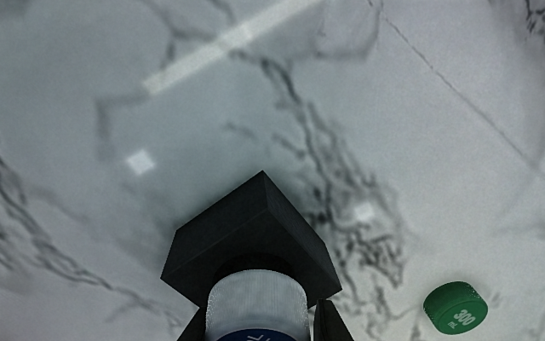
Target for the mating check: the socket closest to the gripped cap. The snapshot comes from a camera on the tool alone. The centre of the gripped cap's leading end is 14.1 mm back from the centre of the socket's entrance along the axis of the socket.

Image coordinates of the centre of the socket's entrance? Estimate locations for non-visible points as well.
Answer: [254, 285]
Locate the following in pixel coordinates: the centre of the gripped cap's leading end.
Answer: [257, 301]
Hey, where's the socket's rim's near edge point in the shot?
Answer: [253, 252]
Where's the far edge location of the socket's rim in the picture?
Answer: [256, 313]
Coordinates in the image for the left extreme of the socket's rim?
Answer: [211, 288]
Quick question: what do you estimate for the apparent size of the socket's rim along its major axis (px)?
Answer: 86
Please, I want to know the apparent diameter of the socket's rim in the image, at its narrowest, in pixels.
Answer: 61
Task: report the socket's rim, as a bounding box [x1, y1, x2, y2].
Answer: [211, 252, 297, 314]
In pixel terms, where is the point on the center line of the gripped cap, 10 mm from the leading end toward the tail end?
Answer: [256, 334]
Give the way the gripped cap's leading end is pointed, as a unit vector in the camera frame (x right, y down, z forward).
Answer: [-0.02, -0.52, 0.86]
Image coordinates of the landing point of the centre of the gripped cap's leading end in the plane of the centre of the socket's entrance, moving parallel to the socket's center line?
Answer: [255, 268]
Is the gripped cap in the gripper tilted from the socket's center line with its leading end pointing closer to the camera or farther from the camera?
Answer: Closer
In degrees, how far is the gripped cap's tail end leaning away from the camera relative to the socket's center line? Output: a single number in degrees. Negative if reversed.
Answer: 5
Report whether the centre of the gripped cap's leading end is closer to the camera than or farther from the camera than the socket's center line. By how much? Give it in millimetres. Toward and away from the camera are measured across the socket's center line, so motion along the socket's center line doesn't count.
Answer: 9 mm closer
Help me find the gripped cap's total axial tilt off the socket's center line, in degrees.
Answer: 6
